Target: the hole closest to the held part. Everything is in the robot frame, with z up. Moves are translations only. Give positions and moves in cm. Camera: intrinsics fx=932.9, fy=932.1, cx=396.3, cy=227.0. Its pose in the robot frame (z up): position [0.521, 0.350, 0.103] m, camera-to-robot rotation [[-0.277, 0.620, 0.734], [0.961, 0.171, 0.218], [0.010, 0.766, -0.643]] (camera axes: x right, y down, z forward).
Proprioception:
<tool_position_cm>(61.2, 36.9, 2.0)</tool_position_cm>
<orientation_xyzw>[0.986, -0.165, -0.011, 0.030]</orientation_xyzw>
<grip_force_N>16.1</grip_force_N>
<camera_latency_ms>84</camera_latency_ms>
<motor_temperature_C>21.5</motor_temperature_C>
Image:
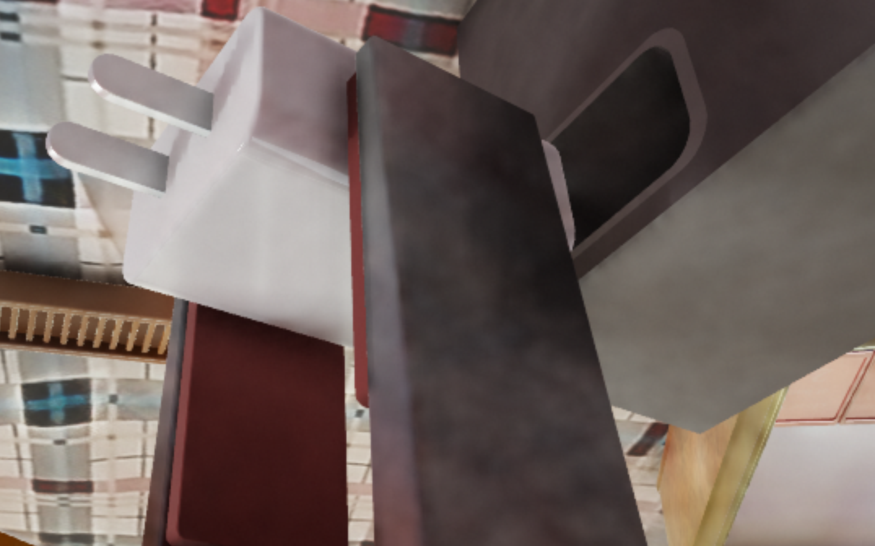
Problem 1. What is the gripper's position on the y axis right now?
36.9 cm

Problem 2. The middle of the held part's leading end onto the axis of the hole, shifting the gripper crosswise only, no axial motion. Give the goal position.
(60.0, 37.2, 0.7)
